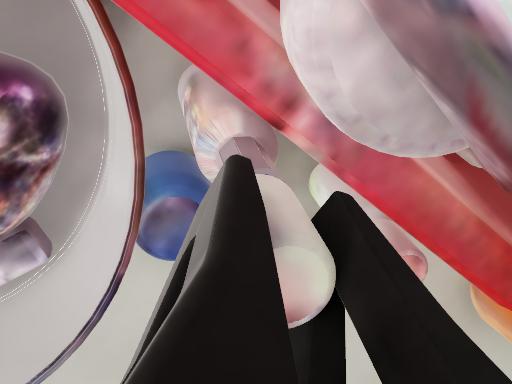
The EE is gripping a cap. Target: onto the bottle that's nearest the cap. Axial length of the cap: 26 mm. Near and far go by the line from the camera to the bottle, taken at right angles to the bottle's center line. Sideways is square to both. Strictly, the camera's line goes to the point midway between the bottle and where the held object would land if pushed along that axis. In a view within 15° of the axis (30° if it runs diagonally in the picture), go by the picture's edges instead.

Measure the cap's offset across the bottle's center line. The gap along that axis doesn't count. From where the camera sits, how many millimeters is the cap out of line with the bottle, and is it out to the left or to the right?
2.6 mm, to the left

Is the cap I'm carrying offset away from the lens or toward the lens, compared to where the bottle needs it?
It's offset toward the lens.

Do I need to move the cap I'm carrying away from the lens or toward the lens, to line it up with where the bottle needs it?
I need to move it away from the lens.

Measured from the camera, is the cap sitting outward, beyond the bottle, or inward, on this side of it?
Inward
